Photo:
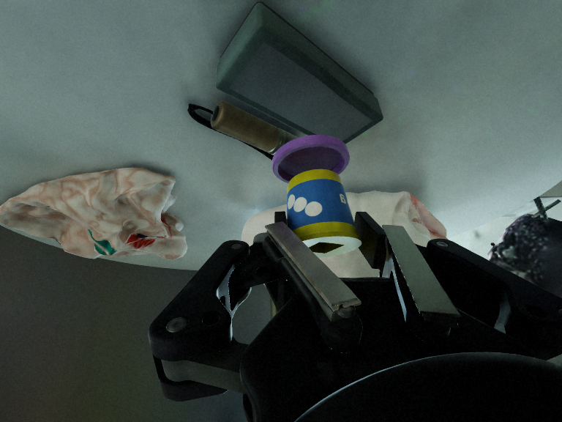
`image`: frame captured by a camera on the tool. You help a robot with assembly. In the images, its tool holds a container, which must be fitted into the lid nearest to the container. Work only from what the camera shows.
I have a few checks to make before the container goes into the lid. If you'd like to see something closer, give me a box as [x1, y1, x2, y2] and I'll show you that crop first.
[240, 110, 400, 270]
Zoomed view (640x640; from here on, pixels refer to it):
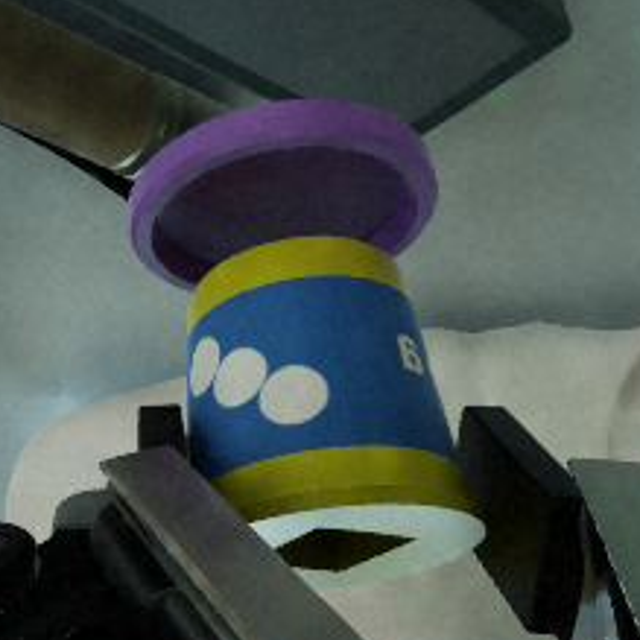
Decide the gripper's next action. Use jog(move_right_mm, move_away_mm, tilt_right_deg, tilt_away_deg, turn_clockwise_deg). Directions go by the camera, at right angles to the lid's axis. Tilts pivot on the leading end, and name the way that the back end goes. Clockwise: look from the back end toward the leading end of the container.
jog(-0.6, -13.2, -1, 2, 0)
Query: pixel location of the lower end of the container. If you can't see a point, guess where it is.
[294, 294]
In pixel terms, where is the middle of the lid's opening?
[282, 228]
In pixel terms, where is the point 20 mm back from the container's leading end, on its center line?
[308, 396]
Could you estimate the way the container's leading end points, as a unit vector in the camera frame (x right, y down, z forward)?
[-0.06, -0.91, 0.42]
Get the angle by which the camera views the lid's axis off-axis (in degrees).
58
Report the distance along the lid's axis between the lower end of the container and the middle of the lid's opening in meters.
0.0057 m
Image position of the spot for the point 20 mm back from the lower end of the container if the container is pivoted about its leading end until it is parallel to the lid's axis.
[307, 398]
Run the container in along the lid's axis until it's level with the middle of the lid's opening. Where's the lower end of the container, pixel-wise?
[290, 266]
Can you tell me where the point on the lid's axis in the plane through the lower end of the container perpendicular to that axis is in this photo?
[285, 258]
